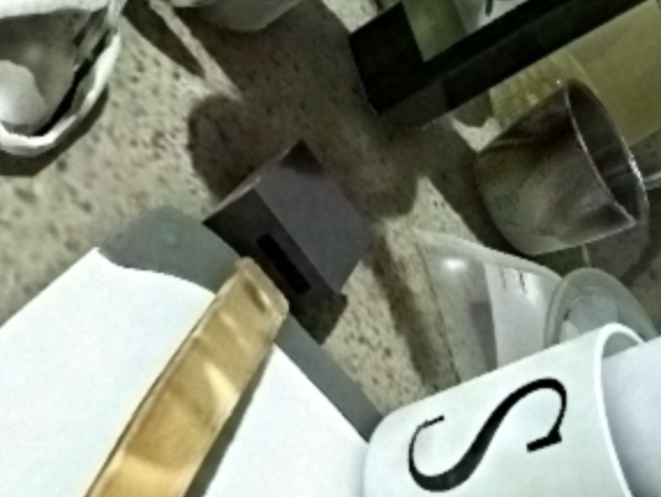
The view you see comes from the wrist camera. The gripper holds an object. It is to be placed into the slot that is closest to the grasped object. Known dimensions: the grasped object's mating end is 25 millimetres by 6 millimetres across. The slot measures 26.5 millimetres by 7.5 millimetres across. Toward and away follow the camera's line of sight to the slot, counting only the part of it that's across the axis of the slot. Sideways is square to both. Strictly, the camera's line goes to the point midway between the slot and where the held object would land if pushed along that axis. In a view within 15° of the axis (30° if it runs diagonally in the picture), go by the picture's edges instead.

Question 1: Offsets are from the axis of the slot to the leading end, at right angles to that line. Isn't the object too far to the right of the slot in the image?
No
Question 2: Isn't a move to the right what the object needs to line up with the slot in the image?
Yes
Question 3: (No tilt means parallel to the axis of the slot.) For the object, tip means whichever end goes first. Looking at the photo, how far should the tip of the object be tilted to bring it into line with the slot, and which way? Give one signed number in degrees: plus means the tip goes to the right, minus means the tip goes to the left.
3.2°
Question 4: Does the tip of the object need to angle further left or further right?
Further right
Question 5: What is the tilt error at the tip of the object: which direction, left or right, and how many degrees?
Left, 3.2°
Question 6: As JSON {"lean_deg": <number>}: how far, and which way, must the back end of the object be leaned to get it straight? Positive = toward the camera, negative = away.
{"lean_deg": -14.6}
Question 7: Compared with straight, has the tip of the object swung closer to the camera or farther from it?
farther
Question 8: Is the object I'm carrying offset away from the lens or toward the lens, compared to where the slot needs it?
It's offset away from the lens.
